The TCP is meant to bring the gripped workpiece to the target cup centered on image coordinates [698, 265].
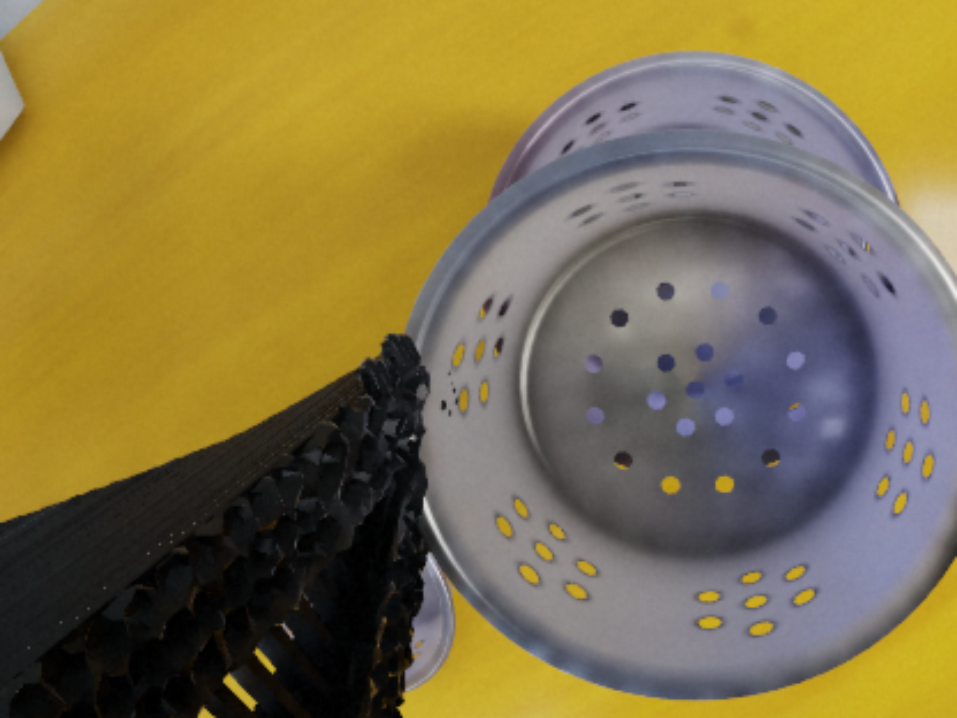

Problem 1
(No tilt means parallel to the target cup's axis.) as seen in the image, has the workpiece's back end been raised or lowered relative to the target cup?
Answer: it's been raised.
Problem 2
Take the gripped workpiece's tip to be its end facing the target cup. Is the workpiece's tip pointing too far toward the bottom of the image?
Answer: Yes
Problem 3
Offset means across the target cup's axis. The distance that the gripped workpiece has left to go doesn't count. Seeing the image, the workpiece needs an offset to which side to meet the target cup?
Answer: The right
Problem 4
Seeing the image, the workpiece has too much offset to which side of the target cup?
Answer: The left
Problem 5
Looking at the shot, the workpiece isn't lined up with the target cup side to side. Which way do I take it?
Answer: Right
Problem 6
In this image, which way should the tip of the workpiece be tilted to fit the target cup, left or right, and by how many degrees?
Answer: Left, 4 degrees
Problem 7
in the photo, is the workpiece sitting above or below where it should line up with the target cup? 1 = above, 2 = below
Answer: 2
